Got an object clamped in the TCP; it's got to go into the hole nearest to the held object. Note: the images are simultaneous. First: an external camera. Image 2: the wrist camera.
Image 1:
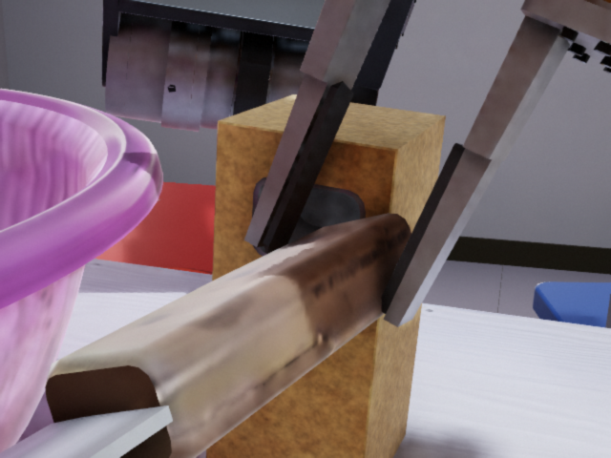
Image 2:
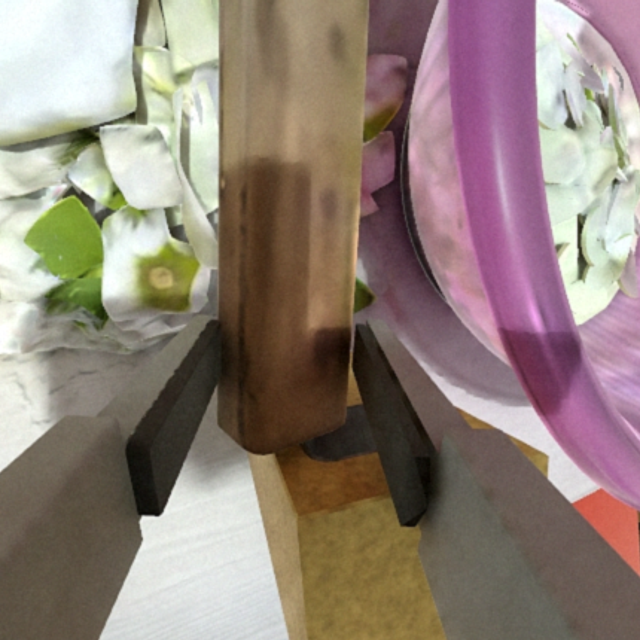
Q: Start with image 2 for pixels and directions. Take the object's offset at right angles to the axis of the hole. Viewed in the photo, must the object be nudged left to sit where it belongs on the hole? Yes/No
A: No
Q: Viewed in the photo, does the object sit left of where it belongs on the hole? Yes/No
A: Yes
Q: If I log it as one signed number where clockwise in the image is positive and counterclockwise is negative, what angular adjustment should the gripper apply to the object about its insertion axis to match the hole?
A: 23°
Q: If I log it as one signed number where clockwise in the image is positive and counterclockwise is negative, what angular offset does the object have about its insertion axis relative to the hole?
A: -23°
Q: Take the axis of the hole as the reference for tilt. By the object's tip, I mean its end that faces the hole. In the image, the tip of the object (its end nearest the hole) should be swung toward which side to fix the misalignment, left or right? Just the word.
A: right
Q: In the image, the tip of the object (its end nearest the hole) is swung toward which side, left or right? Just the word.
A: left
